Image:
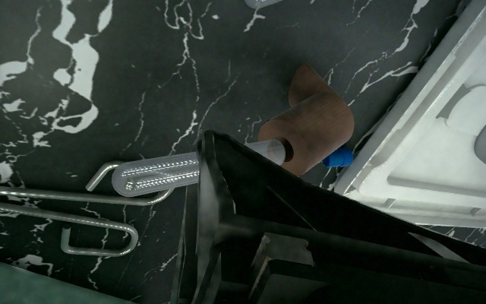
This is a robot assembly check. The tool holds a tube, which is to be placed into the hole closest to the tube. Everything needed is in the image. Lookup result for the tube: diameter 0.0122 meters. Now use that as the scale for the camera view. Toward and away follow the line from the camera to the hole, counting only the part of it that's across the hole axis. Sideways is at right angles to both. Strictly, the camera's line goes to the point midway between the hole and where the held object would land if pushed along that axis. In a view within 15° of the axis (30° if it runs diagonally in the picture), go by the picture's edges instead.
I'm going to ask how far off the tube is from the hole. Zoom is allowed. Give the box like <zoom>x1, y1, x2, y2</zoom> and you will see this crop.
<zoom>220, 110, 320, 210</zoom>
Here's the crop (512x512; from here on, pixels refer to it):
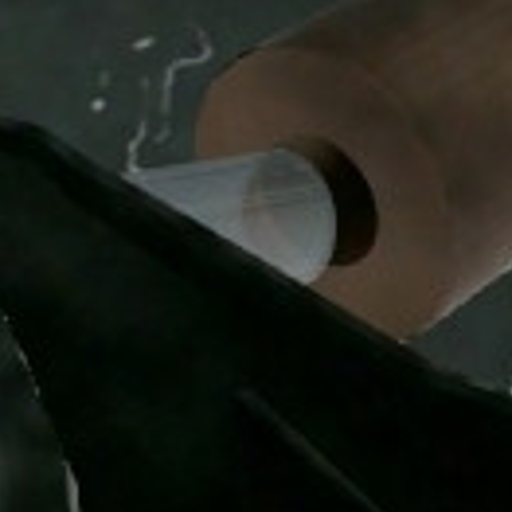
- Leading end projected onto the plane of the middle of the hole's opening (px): (314, 199)
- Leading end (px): (284, 218)
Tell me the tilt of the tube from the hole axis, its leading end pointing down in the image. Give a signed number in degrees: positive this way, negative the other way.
16
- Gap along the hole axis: 4 mm
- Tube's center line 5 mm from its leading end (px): (244, 225)
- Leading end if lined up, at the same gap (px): (288, 220)
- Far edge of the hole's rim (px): (277, 227)
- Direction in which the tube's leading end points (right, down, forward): [0.75, -0.13, 0.65]
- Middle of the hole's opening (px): (318, 201)
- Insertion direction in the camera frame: [0.67, -0.40, 0.63]
